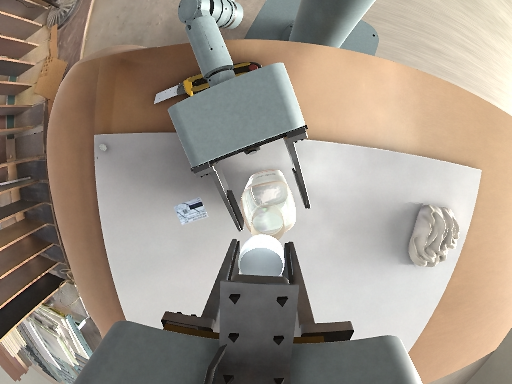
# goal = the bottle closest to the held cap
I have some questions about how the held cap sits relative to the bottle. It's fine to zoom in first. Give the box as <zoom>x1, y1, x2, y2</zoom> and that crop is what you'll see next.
<zoom>210, 190, 310, 290</zoom>
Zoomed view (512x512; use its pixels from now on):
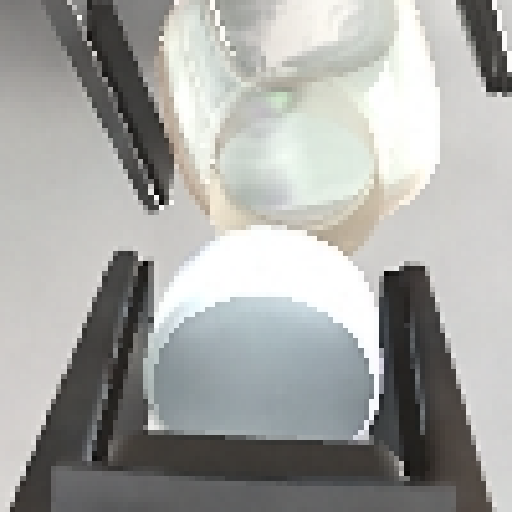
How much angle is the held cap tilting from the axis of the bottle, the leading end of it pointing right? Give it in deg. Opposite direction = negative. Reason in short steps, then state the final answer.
Leading end at (266, 325)
20 mm back along its center line: (262, 389)
If it were straight, that would be at (263, 387)
The difference has a component of 0.6 px left
At about 6.45 px/mm, that's 0.6 / 6.45 = 0.1 mm
Its rear end leans asin(0.1 / 20) = 0° that way
Answer: 0
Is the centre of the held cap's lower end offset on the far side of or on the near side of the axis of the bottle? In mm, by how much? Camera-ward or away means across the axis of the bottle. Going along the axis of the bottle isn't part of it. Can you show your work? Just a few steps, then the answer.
Leading end at (266, 325), bottle at (295, 196)
Gap along the axis ≈ 26.6 mm
Pushed straight on, it lands at (270, 258)
Its miss has a component of 62.3 px to the far side
Scale that way ≈ 4.78 px/mm
Offset = 62.3 / 4.78 = 13.0 mm
Answer: 13.0 mm to the far side
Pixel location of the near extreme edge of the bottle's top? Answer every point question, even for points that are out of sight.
(298, 113)
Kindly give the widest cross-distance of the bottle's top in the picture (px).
175
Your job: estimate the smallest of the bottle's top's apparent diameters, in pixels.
158
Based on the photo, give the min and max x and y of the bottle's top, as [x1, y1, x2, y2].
[208, 113, 383, 274]
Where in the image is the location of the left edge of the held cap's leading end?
(157, 320)
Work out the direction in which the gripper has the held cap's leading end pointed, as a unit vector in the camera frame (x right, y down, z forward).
[0.06, -0.25, 0.97]
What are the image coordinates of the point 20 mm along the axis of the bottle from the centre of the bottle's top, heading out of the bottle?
(295, 241)
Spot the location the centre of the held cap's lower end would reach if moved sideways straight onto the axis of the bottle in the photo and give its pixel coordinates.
(295, 258)
